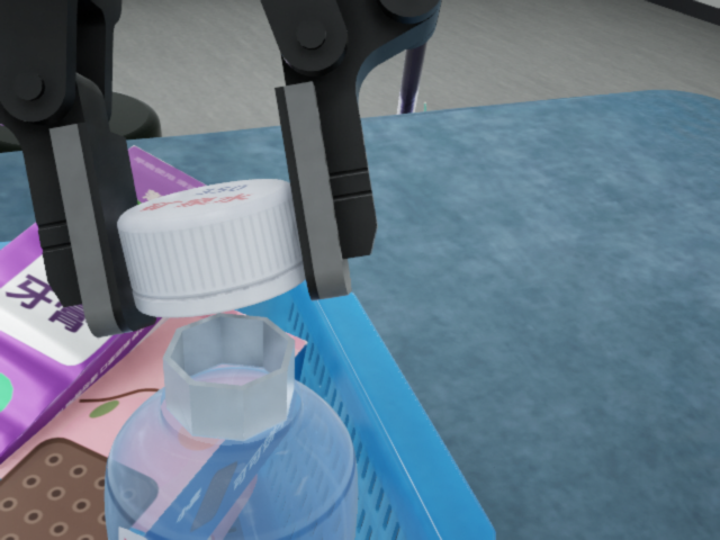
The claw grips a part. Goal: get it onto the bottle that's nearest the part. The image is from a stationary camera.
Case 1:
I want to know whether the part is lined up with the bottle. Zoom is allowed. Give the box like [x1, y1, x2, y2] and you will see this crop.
[20, 140, 420, 540]
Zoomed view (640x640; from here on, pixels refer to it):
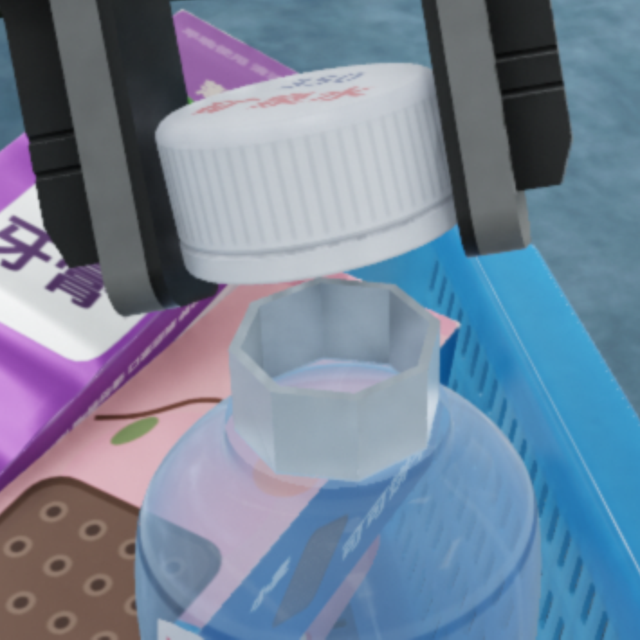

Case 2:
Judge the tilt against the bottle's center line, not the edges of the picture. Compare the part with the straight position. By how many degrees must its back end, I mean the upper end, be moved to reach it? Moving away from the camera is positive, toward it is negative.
-16°

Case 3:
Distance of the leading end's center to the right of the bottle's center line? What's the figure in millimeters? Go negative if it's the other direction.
-0.9

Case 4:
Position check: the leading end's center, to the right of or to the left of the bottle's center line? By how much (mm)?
0.9 mm left

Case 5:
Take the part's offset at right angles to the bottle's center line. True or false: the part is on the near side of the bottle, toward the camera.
True

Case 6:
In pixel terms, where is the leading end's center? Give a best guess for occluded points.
x=328, y=234

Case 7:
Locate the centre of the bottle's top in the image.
x=337, y=334

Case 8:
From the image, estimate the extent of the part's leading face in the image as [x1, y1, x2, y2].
[186, 191, 466, 286]

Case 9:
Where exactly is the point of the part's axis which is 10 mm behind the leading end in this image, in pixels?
x=309, y=152

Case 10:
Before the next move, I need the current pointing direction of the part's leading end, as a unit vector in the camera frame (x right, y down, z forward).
[0.16, 0.95, 0.27]

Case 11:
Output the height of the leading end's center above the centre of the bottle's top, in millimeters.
20.7

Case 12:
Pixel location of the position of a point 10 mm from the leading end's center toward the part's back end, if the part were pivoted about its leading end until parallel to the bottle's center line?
x=326, y=159

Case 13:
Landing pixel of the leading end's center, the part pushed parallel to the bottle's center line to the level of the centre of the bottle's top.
x=331, y=374
